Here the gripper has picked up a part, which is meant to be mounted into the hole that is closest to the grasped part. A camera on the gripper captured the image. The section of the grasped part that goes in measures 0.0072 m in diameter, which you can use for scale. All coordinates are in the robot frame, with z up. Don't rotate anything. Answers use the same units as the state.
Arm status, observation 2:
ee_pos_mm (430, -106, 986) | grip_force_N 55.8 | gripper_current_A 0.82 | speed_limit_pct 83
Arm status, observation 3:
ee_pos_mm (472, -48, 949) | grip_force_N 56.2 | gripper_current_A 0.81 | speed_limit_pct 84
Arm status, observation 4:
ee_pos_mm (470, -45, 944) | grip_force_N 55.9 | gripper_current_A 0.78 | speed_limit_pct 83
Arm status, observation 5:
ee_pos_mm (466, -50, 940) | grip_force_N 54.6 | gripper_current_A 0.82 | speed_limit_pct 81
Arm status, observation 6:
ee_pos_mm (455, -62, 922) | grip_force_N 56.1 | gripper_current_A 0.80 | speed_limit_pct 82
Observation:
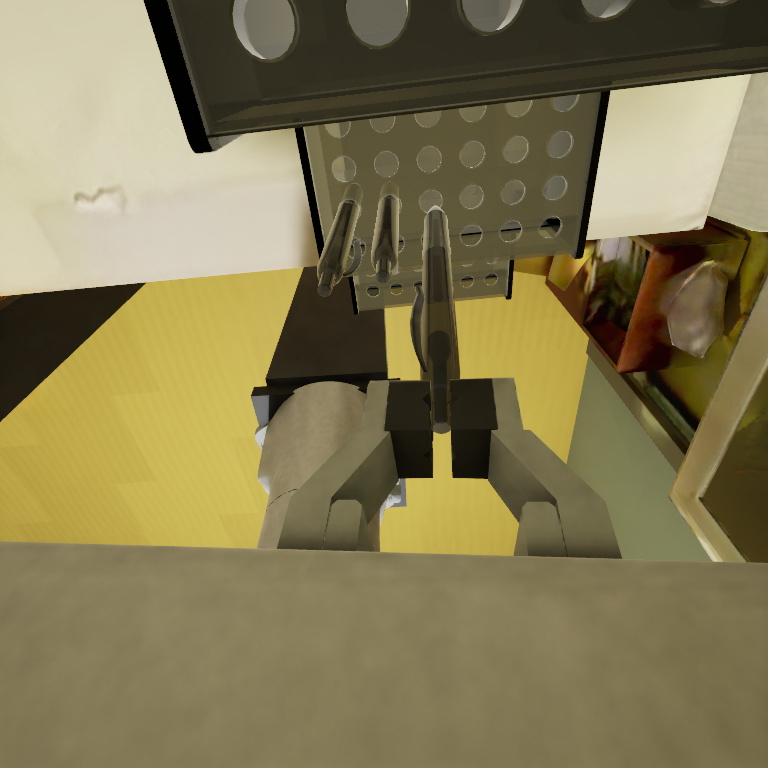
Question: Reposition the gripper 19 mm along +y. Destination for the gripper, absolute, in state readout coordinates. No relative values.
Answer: (455, -43, 922)
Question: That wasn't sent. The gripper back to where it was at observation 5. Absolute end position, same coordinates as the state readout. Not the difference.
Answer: (466, -50, 940)
